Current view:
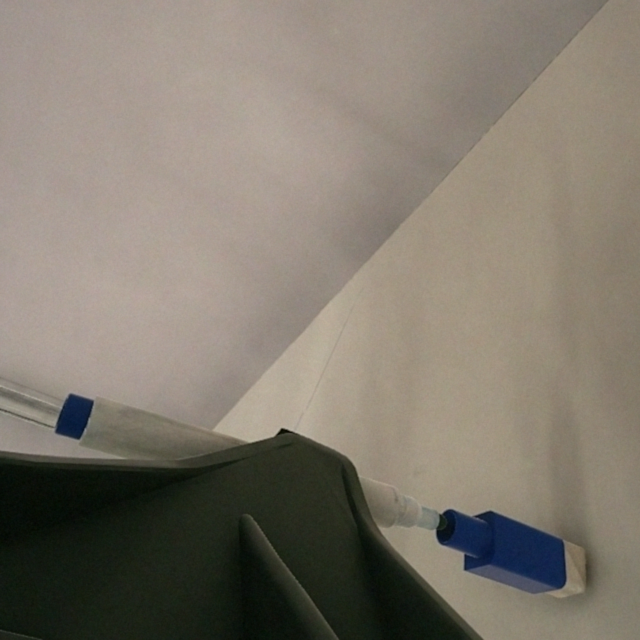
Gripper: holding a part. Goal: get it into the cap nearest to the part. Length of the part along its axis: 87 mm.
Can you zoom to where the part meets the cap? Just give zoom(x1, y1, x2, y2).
zoom(330, 420, 510, 600)
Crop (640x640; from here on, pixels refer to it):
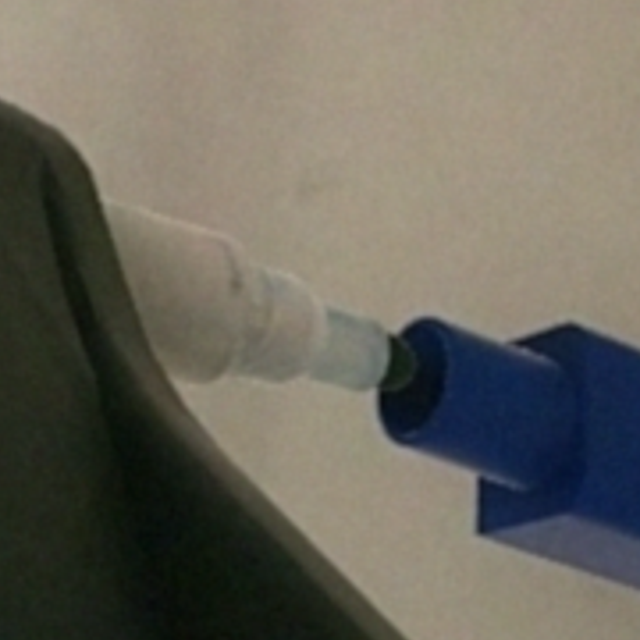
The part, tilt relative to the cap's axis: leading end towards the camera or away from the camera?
Away
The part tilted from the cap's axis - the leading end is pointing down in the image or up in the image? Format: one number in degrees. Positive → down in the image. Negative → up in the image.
-3
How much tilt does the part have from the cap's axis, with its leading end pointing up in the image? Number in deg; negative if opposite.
3
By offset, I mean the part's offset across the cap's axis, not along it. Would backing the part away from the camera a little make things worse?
No
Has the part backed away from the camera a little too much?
No
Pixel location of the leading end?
(409, 367)
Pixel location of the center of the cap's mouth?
(413, 379)
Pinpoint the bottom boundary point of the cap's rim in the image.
(397, 433)
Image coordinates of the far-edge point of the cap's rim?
(384, 368)
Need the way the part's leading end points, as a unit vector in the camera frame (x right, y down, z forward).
[0.86, 0.35, 0.37]
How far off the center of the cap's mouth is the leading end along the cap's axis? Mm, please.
5.9 mm
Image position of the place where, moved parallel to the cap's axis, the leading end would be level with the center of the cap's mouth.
(483, 395)
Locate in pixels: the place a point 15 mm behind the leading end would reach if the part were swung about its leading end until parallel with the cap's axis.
(214, 295)
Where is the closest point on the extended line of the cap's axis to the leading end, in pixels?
(342, 353)
